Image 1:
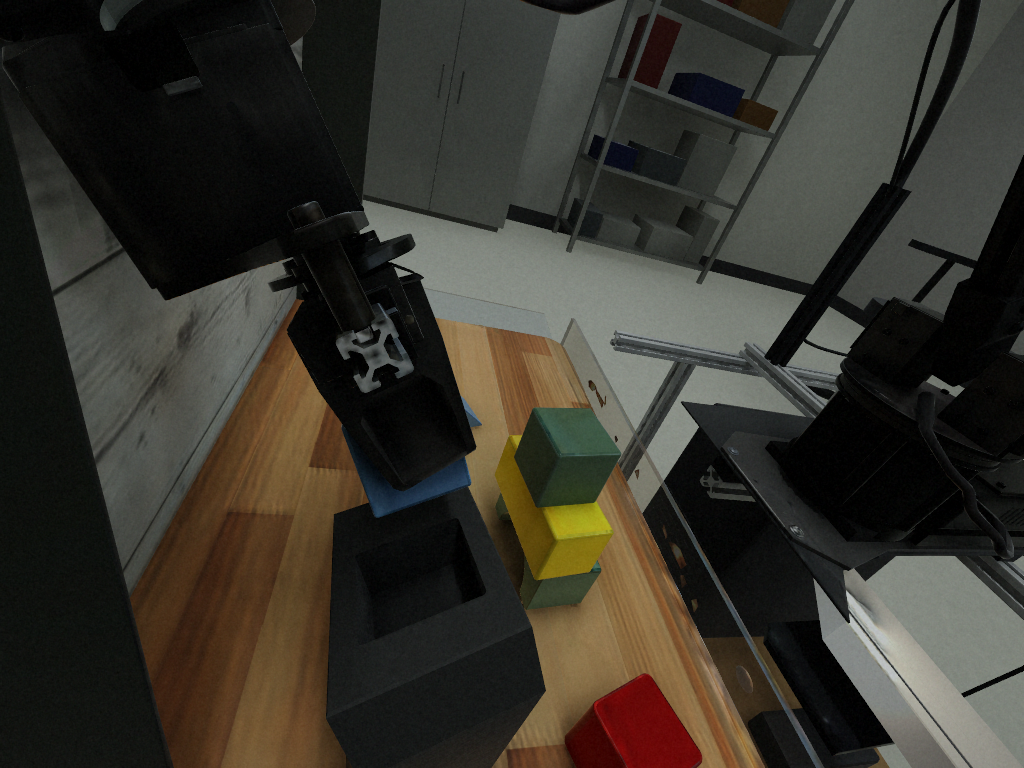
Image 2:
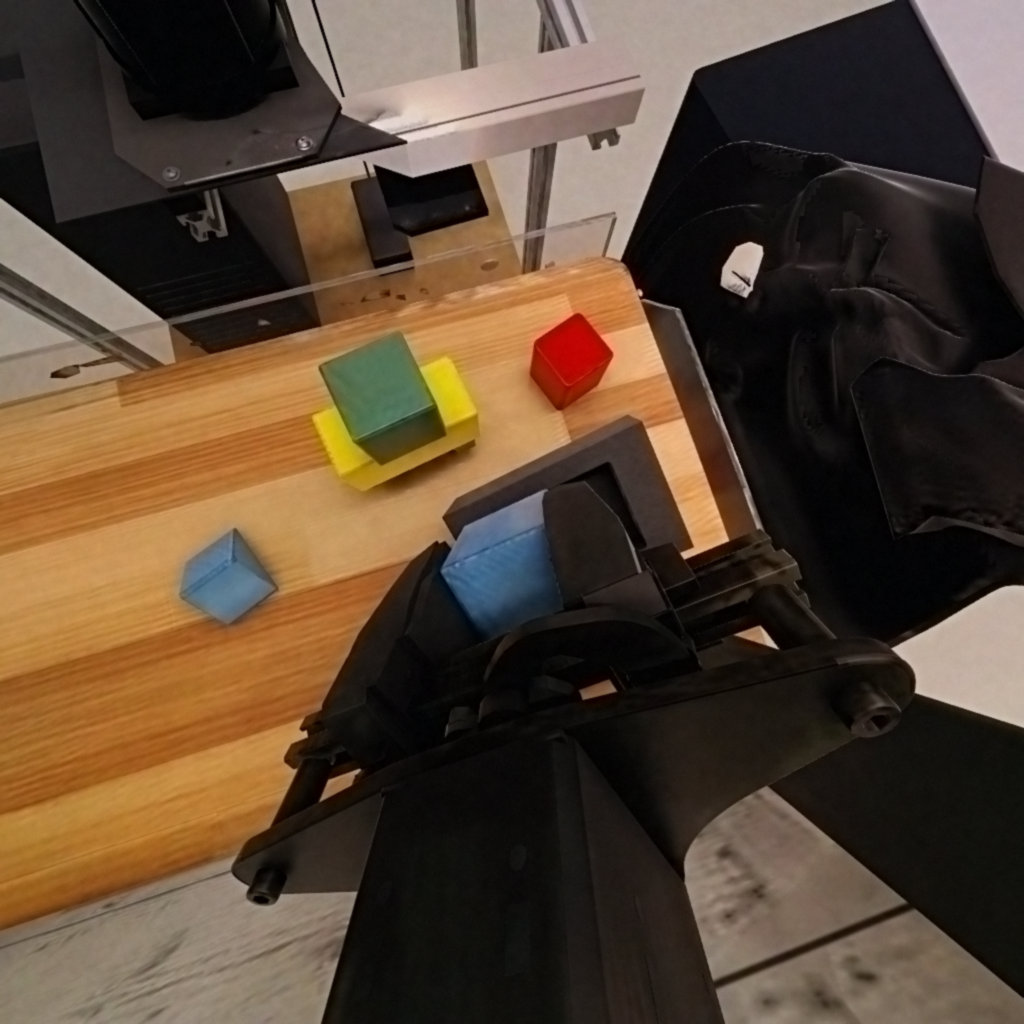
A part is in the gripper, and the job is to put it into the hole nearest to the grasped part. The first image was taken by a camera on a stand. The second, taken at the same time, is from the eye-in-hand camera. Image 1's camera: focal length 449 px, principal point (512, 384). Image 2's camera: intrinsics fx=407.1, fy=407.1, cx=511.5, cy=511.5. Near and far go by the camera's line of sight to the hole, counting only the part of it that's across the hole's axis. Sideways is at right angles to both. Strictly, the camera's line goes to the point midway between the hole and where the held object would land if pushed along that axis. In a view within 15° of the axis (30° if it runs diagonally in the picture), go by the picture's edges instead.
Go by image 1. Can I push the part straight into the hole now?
No. Move the part 9.3 mm left and 17.2 mm closer to the camera. Then guide it straight in.
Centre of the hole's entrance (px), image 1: (415, 572)
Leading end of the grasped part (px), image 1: (418, 478)
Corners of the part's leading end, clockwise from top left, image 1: (371, 470), (453, 443), (473, 486), (375, 521)
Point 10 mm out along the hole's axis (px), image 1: (406, 546)
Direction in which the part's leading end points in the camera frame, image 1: [0.18, 0.91, 0.38]
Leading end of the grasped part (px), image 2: (525, 546)
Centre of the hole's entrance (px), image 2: (583, 525)
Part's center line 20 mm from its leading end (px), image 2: (520, 577)
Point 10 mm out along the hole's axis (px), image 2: (585, 535)
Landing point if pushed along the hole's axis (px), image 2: (527, 525)
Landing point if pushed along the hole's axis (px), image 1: (433, 525)
